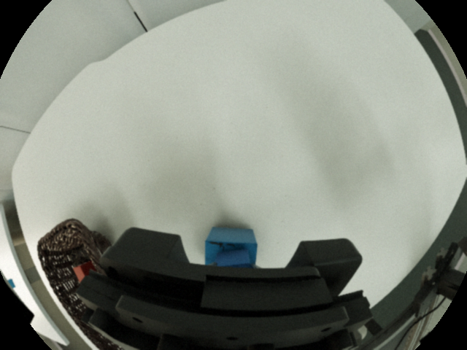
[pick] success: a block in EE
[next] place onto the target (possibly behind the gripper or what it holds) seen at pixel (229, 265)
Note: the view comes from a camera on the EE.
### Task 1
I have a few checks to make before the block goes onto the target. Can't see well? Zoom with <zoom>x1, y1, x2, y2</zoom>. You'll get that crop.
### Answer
<zoom>190, 230, 310, 350</zoom>
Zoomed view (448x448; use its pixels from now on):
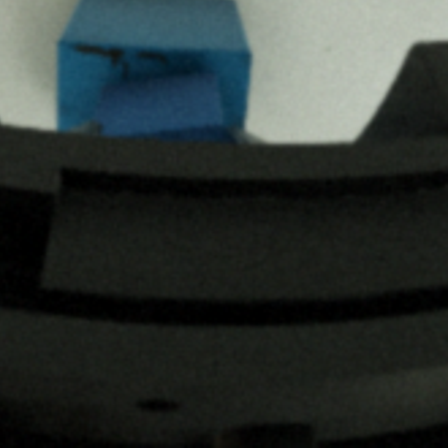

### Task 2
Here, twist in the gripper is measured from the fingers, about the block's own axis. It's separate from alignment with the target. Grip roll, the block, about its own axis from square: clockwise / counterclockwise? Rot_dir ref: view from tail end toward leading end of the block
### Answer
counterclockwise

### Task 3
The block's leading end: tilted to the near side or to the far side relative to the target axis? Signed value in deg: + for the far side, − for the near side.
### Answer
-1

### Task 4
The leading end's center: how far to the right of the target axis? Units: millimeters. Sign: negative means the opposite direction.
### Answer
4

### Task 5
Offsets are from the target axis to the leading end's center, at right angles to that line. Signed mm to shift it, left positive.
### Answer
4 mm

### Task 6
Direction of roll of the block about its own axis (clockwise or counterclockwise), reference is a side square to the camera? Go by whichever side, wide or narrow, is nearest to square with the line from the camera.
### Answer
counterclockwise

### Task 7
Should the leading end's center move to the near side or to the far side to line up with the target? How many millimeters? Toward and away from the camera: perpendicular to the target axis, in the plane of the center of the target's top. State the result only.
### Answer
2 mm to the far side

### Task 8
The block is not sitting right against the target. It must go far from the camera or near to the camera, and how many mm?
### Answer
Far from the camera, by 2 mm.

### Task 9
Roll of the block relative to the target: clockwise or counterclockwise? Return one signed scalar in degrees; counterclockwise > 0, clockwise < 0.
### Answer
11

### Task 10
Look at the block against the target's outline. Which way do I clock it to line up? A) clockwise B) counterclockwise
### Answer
A

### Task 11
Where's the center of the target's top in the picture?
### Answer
(149, 132)

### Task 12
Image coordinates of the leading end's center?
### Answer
(166, 126)

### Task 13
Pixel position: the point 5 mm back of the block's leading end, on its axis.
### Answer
(165, 135)

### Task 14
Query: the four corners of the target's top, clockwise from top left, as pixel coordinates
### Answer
(56, 40), (253, 52), (236, 209), (55, 198)

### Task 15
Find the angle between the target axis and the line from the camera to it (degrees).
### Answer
29

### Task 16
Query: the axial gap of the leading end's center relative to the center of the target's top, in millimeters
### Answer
0

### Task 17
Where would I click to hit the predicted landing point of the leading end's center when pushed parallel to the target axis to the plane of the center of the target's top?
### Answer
(166, 126)
